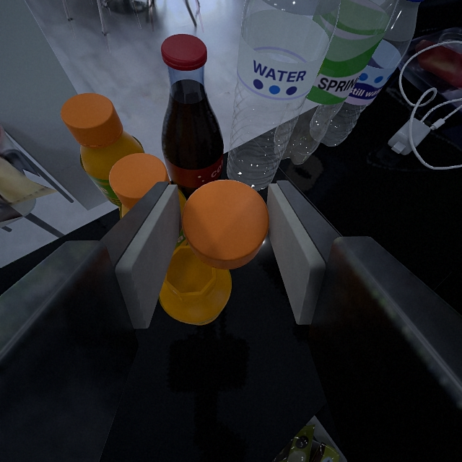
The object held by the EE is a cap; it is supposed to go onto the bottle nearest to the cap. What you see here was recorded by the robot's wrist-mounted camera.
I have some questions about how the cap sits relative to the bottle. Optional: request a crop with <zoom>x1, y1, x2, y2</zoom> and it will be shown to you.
<zoom>150, 160, 360, 370</zoom>
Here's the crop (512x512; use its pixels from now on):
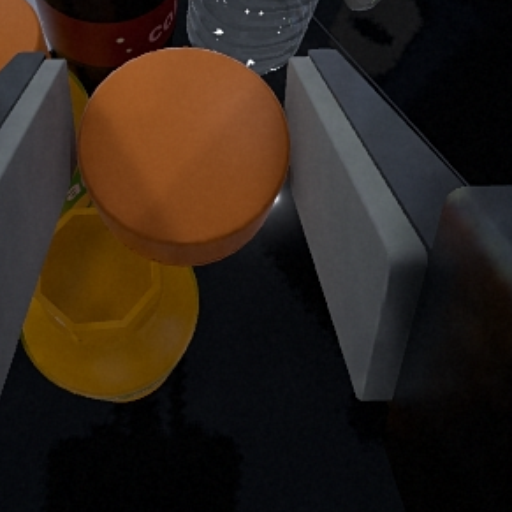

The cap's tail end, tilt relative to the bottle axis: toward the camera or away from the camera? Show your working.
Lower end at (184, 175)
10 mm back along its center line: (184, 156)
If it were straight, that would be at (188, 151)
The difference has a component of 4.2 px toward the camera
At about 5.67 px/mm, that's 4.2 / 5.67 = 0.7 mm
Its tail end leans asin(0.7 / 10) = 4° that way, so its lower end points away from the camera
Final answer: Toward

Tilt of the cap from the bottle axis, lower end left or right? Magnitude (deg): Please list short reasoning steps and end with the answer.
Lower end at (184, 175)
10 mm back along its center line: (184, 156)
If it were straight, that would be at (188, 151)
The difference has a component of 4.3 px left
At about 6.2 px/mm, that's 4.3 / 6.2 = 0.7 mm
Its tail end leans asin(0.7 / 10) = 4° that way, so its lower end points right
Final answer: Right, 4°

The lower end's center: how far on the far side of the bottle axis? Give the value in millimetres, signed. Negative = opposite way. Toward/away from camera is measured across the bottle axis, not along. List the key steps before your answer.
Lower end at (184, 175), bottle at (96, 266)
Gap along the axis ≈ 21.9 mm
Pushed straight on, it lands at (177, 215)
Its miss has a component of 46.1 px away from the camera
Scale that way ≈ 4.65 px/mm
Offset = 46.1 / 4.65 = 9.9 mm
Final answer: 9.9

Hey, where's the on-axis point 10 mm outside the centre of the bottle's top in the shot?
(92, 253)

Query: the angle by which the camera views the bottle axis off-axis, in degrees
14°

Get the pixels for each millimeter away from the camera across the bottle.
4.8

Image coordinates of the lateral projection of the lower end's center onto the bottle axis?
(86, 235)
